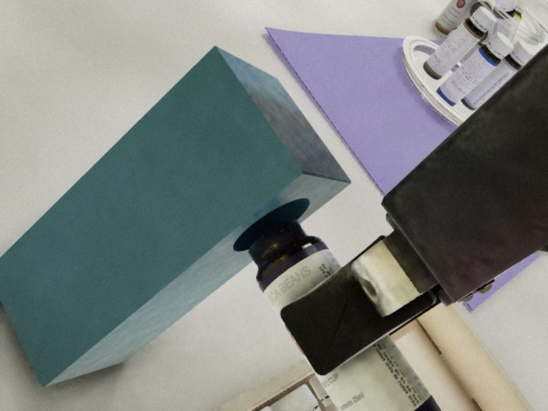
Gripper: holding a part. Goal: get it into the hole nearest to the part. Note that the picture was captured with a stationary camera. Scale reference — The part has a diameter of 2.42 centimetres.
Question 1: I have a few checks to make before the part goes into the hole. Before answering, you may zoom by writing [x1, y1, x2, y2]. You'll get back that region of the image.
[190, 91, 510, 411]
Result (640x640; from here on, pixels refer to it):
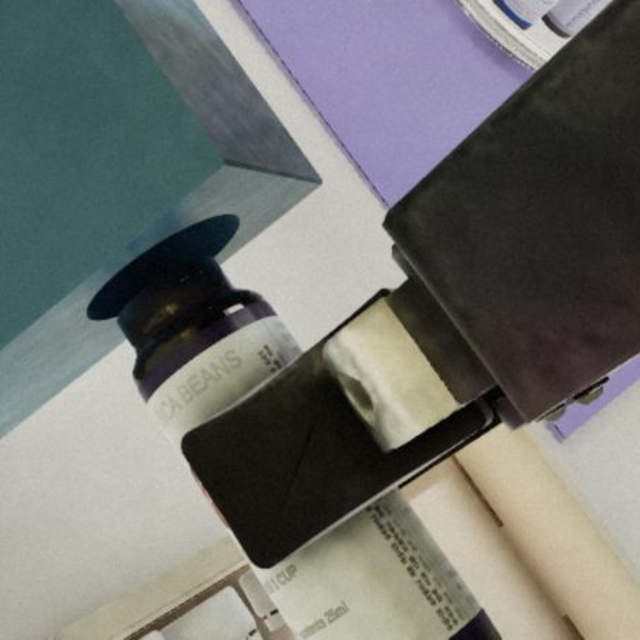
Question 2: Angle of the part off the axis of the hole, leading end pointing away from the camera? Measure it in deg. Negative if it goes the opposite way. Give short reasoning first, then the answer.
If it were straight, the part would be seen about 76° from end-on
It's seen about 75° from end-on
Its rear end leans 76 - 75 = 1° toward the camera, so its leading end points away from the camera
So: 1
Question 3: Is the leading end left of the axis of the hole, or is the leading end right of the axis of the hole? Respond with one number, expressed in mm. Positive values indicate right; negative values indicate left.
-1.7
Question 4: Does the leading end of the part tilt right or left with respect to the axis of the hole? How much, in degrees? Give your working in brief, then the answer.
Leading end at [166, 291]
50 mm back along its center line: [355, 572]
If it were straight, that would be at [350, 575]
The difference has a component of 5.3 px right
At about 6.97 px/mm, that's 5.3 / 6.97 = 0.8 mm
Its rear end leans asin(0.8 / 50) = 1° that way, so its leading end points left
So: 1° left
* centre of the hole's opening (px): [164, 268]
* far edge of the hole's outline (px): [175, 286]
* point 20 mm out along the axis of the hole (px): [234, 376]
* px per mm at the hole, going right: 6.4
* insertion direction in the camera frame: [-0.53, -0.80, 0.28]
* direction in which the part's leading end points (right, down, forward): [-0.54, -0.79, 0.29]
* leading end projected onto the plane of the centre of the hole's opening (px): [156, 275]
